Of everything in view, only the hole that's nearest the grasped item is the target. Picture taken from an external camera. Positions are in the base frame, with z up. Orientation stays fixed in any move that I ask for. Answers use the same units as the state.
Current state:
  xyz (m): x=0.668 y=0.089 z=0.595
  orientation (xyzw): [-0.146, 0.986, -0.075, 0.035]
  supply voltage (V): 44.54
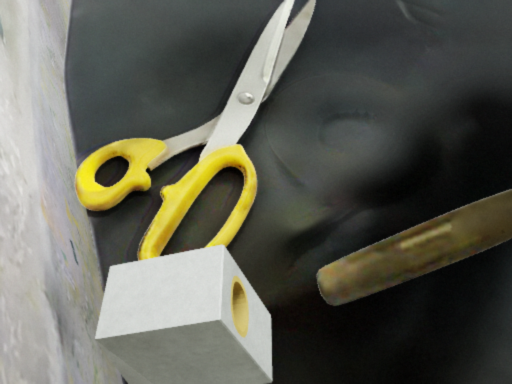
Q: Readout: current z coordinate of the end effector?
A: 0.595
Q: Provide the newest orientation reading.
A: [-0.146, 0.986, -0.075, 0.035]
